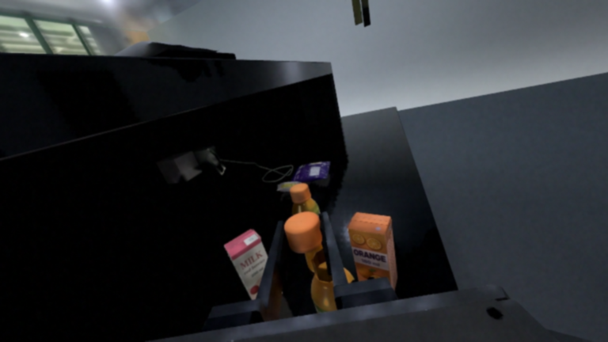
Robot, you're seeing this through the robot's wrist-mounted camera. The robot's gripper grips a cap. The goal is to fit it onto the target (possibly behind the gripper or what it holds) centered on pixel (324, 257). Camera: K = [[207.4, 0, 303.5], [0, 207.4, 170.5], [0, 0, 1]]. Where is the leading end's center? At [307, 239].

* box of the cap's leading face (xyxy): [289, 228, 324, 253]
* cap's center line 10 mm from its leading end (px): [304, 230]
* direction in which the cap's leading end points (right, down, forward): [0.26, 0.91, 0.33]
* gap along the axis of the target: 25.8 mm
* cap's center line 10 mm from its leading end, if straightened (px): [304, 230]
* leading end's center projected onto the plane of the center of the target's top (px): [313, 262]

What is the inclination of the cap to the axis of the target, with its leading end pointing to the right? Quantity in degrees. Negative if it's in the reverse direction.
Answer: 0

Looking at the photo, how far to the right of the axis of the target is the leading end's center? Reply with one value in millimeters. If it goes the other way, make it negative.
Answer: -10.5

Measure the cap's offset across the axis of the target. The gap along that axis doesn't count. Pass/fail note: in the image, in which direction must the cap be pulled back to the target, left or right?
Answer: Right
